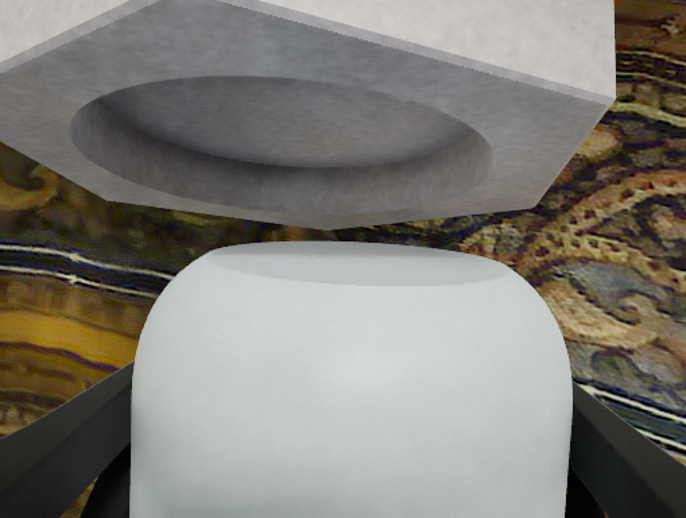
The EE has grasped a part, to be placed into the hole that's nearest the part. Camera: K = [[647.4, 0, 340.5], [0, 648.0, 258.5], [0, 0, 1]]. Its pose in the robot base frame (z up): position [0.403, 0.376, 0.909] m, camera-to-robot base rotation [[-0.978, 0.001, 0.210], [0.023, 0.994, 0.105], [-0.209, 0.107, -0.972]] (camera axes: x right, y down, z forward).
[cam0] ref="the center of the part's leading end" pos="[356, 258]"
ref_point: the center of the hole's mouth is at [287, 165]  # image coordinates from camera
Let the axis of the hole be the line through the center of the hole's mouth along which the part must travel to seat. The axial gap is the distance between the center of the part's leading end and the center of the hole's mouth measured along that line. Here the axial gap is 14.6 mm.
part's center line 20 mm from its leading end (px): [351, 380]
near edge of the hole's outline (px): [275, 77]
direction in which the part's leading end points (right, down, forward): [0.04, -0.99, -0.14]
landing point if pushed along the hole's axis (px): [360, 169]

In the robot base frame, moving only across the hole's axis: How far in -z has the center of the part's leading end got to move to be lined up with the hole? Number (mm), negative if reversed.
-2.6

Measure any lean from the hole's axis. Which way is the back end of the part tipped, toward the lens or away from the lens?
Away from the lens

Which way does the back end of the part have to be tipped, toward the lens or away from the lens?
Toward the lens

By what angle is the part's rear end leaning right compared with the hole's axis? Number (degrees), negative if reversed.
1

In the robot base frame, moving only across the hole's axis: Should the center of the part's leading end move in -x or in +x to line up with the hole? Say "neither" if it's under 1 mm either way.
+x

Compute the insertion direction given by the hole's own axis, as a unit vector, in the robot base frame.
[-0.01, -0.96, -0.27]

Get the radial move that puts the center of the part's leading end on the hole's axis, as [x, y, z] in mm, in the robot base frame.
[11.5, -0.9, 2.6]
